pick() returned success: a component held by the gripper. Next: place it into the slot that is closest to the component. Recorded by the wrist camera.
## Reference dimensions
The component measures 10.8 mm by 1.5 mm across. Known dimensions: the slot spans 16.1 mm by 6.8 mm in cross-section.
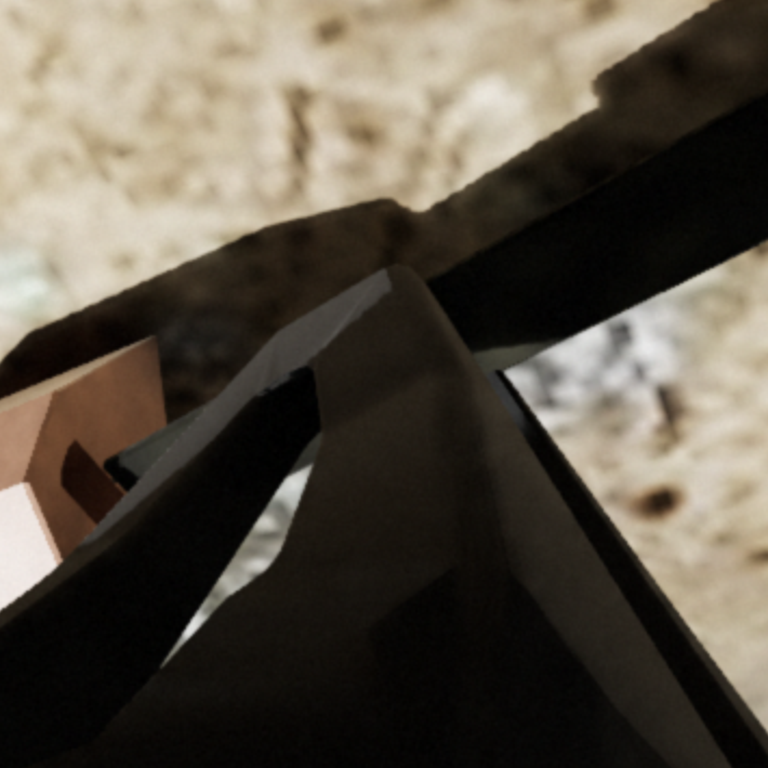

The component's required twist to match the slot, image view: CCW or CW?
CCW

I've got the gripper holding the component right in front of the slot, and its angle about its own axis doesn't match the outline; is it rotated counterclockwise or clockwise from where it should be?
It's rotated 6° clockwise from where it should be.

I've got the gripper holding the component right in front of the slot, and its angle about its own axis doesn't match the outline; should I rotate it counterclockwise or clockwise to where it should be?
Rotate it 6° counterclockwise.

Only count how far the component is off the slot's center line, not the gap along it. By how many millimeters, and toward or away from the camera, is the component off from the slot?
2.1 mm toward the camera.

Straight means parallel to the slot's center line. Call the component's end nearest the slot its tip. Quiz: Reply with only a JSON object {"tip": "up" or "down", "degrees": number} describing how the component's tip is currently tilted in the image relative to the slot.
{"tip": "down", "degrees": 7}

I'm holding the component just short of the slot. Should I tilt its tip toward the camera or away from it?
Toward the camera.

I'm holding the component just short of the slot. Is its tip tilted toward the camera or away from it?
Away from the camera.

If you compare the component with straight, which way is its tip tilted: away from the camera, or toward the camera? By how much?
Away from the camera, 7 degrees
